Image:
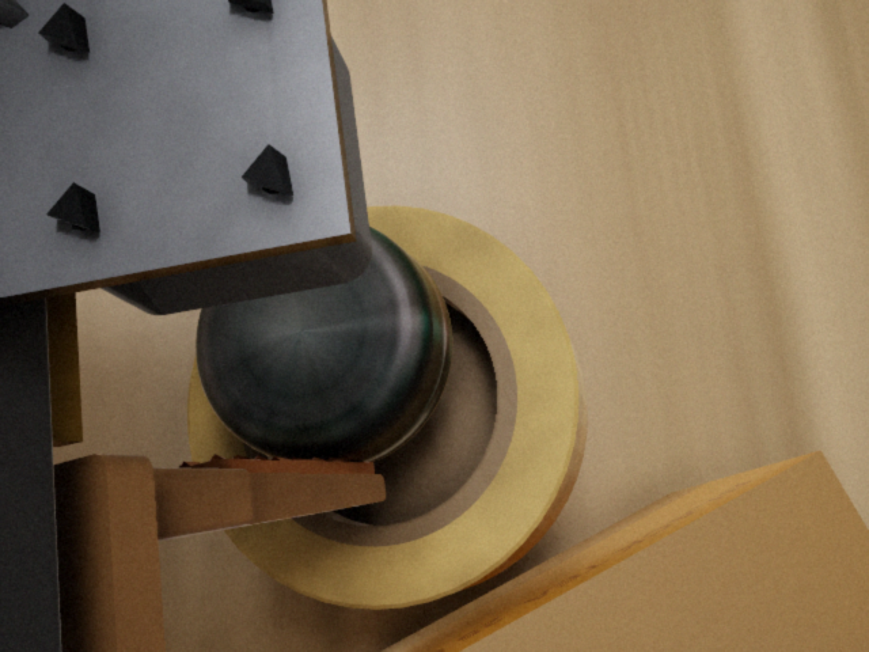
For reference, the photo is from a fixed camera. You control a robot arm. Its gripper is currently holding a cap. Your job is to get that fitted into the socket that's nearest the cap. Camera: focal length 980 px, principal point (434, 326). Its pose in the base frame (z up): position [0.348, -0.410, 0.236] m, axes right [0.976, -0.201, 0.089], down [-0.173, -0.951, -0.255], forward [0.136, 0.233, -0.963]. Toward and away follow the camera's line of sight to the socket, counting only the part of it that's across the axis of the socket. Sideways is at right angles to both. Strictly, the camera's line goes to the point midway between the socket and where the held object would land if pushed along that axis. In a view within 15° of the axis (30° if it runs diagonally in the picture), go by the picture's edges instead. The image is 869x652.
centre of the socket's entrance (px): (374, 399)
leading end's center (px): (339, 350)
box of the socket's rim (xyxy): [257, 278, 496, 525]
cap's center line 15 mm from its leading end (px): (304, 334)
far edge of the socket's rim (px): (271, 346)
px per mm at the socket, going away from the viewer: 5.4
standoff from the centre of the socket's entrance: 5 mm
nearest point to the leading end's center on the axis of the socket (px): (366, 395)
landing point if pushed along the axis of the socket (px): (347, 355)
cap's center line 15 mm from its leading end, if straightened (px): (311, 334)

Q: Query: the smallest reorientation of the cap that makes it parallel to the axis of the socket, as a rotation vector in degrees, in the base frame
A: [1, 4, 0]

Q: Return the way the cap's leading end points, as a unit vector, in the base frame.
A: [0.36, -0.02, -0.93]

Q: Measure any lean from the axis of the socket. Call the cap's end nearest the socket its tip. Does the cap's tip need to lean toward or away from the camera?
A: It needs to lean away from the camera.

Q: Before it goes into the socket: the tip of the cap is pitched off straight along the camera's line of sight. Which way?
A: Toward the lens

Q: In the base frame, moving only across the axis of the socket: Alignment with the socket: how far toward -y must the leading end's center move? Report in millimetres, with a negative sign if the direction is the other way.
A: +9

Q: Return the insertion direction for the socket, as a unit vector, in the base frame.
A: [0.30, 0.00, -0.95]

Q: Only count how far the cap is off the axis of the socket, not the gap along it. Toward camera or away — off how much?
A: 8 mm away from the camera.

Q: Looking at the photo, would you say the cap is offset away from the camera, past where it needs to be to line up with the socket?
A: Yes

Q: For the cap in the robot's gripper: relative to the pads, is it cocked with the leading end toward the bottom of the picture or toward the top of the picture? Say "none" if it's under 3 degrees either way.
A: none

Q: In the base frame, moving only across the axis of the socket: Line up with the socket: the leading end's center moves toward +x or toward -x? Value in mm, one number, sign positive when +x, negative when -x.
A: +3
